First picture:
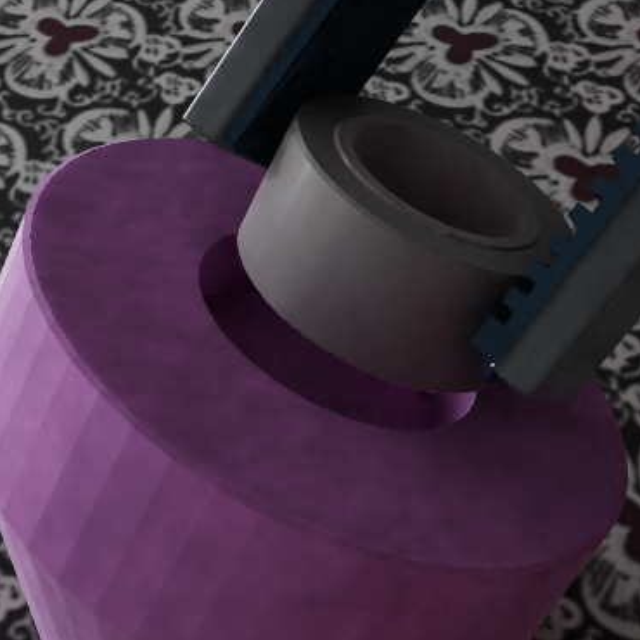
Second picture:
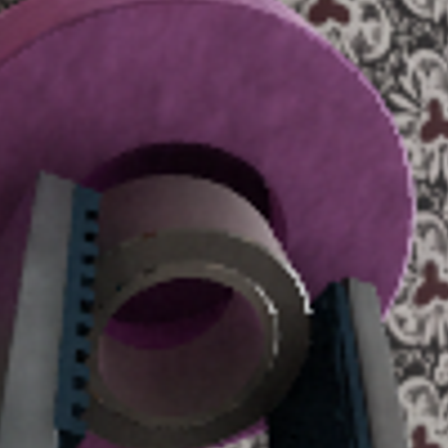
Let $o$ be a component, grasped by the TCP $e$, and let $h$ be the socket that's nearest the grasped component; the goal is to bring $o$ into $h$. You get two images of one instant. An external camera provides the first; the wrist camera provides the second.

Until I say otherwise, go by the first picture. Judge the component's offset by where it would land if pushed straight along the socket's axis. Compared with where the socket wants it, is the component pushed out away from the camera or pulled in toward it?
Pushed out
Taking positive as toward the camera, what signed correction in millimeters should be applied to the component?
+3.2 mm
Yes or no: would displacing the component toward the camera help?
Yes
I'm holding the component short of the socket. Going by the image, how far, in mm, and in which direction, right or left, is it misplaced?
2.0 mm, right
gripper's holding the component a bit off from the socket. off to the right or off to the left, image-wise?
to the right
